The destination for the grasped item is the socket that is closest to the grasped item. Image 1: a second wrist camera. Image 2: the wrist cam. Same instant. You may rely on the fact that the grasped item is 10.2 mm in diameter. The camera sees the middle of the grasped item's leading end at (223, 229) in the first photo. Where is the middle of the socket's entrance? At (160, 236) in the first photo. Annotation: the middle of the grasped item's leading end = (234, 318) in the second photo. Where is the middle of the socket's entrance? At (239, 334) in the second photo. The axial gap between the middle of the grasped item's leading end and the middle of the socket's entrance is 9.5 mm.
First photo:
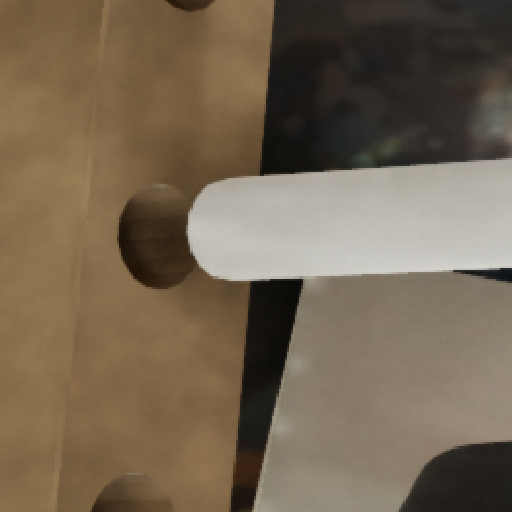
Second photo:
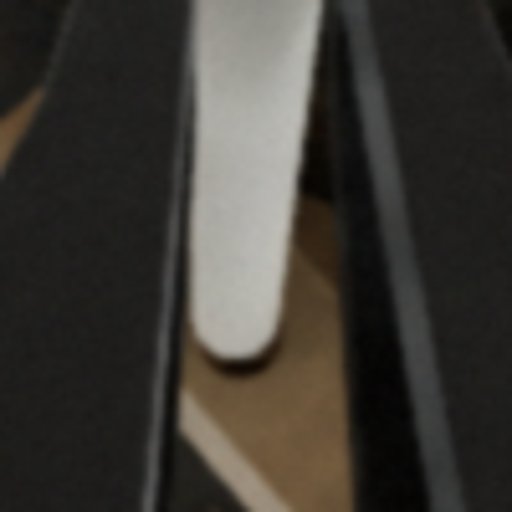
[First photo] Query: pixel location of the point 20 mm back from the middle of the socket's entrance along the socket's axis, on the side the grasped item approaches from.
(297, 223)
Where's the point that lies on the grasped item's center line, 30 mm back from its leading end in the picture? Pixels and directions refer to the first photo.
(458, 216)
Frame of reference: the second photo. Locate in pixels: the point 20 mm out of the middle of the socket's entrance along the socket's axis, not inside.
(232, 297)
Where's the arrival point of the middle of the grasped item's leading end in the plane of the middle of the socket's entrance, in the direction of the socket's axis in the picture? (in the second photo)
(238, 335)
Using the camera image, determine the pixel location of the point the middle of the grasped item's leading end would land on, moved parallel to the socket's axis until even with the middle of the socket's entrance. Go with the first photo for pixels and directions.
(159, 235)
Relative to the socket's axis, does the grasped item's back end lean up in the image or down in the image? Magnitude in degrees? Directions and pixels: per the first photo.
Down, 1.4 deg
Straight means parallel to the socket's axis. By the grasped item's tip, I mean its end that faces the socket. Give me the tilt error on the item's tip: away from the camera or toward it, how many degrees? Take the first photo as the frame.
Toward the camera, 4.1°
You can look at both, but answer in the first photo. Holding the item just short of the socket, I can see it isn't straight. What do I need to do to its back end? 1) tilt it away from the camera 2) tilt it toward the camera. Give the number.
2
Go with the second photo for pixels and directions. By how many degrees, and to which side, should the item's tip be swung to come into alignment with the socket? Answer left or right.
3.6 degrees, right
